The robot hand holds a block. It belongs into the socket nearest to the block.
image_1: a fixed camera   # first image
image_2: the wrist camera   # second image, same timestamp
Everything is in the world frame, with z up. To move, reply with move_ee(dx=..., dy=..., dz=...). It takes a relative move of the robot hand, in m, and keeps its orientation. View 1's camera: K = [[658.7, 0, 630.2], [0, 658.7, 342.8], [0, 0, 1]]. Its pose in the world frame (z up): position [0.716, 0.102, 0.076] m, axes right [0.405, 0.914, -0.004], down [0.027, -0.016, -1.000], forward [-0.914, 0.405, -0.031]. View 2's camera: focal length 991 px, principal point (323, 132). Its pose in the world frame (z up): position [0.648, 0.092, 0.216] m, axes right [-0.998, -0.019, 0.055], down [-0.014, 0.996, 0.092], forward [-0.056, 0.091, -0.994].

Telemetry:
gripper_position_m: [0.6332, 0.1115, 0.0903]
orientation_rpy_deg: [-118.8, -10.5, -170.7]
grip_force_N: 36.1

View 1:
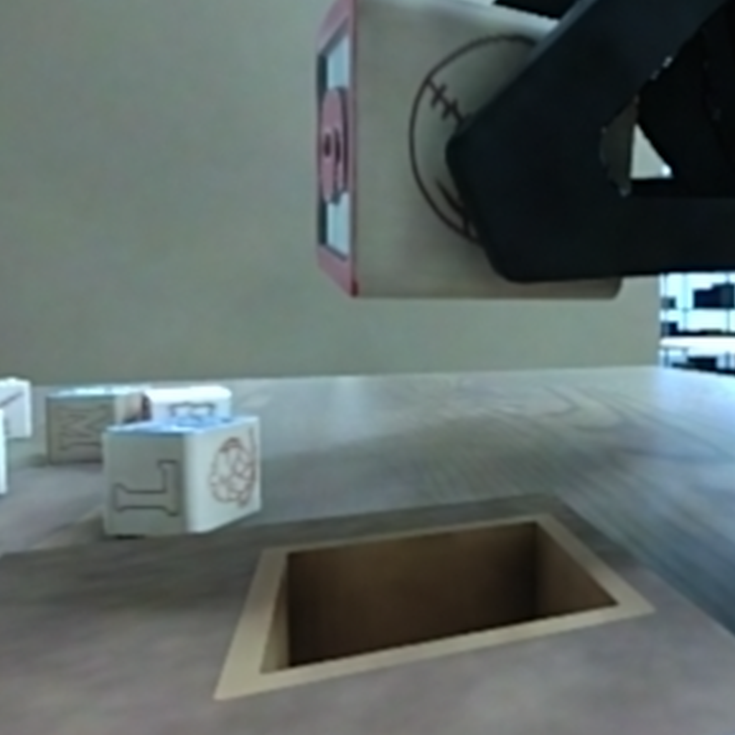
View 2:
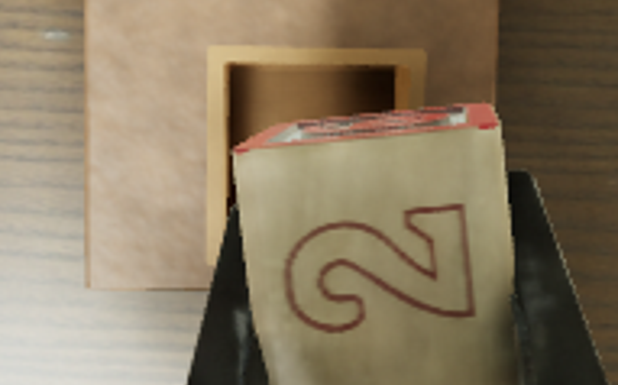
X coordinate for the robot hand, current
0.6332
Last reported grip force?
36.1 N
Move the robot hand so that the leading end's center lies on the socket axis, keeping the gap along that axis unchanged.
move_ee(dx=0.0092, dy=-0.0047, dz=0.0000)
